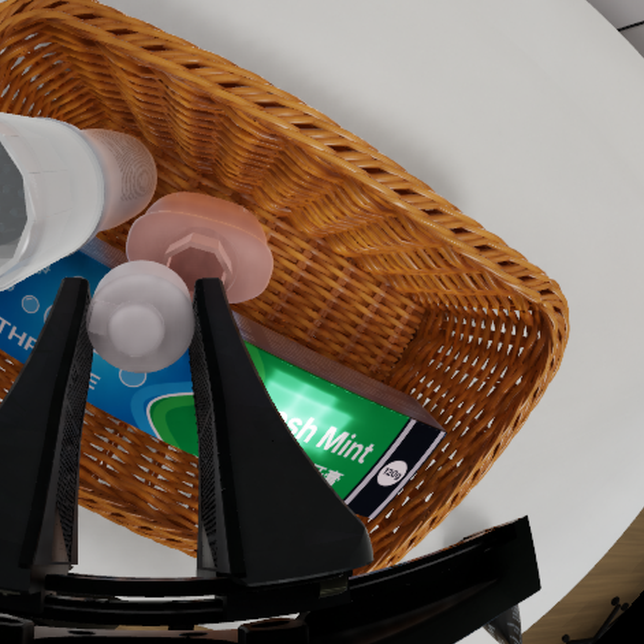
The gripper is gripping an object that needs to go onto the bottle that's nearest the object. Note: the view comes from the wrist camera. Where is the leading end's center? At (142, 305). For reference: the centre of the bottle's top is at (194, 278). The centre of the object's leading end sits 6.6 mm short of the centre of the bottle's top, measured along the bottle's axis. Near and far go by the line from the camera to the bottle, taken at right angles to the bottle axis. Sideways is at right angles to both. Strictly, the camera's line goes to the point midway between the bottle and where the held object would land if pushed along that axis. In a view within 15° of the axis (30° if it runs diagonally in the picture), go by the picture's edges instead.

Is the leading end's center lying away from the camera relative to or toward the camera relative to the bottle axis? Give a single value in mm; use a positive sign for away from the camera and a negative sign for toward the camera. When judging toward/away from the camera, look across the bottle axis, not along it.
+10
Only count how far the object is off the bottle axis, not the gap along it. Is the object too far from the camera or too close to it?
Too far from the camera, by 10 mm.
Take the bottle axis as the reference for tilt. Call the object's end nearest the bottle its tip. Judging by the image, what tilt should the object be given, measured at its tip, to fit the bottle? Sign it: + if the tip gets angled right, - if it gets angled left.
8°
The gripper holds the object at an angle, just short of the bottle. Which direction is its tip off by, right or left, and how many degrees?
Left, 8 degrees
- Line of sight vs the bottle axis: 16°
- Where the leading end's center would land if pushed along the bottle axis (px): (146, 298)
